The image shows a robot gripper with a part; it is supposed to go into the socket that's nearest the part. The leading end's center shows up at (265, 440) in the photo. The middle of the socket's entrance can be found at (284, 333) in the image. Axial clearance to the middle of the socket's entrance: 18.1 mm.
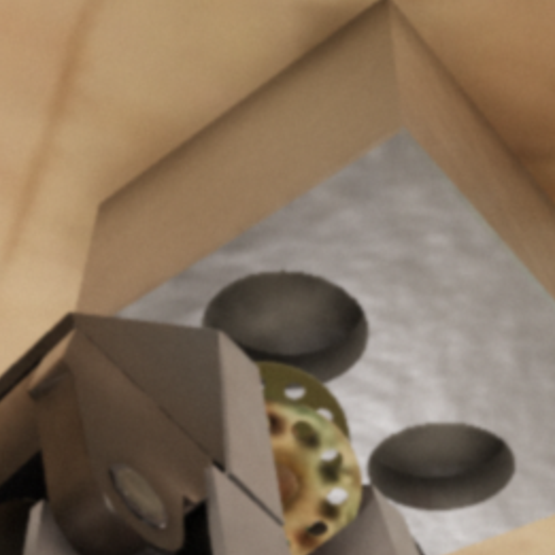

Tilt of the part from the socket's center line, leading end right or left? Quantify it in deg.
1° left

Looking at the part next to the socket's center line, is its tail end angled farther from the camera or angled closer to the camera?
closer

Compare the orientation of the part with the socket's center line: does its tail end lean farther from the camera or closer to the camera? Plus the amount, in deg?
25° closer
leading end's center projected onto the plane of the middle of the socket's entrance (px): (269, 332)
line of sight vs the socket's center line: 46°

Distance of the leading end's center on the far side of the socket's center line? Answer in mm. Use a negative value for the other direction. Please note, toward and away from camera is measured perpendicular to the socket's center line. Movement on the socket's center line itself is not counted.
-0.1
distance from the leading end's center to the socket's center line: 2.0 mm
